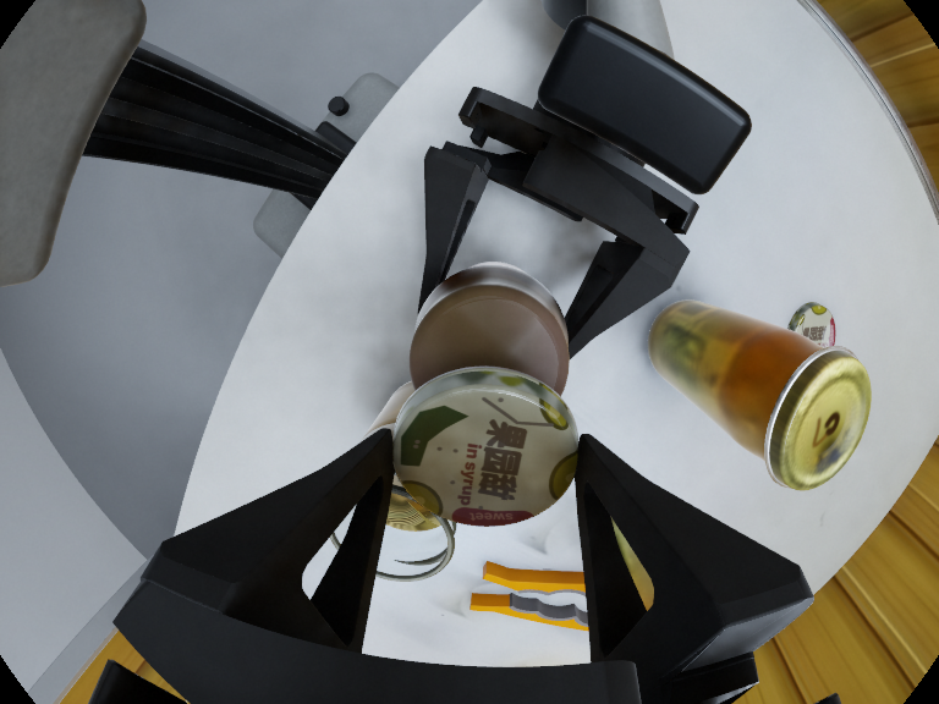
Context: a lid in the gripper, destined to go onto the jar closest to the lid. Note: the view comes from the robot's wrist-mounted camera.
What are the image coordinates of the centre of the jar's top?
(488, 370)

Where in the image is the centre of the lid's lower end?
(485, 447)

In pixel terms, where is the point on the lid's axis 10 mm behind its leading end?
(484, 468)

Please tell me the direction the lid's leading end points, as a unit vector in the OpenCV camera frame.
[0.06, -0.40, 0.91]

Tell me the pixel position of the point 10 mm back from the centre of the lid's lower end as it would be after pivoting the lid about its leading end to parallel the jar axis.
(484, 464)

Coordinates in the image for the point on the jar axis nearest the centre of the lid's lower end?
(487, 378)

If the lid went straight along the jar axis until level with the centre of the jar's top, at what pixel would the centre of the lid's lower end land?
(486, 435)

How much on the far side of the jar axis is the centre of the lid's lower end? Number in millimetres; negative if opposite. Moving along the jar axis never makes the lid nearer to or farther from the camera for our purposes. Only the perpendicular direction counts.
23.2

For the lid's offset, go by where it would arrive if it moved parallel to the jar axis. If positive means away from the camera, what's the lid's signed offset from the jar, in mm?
+23.2 mm

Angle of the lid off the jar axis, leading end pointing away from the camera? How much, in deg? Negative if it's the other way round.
-8.9

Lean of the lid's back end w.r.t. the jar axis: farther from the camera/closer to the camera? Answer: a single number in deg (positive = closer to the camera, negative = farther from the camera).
-8.9

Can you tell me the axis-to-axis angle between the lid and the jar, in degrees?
8.9
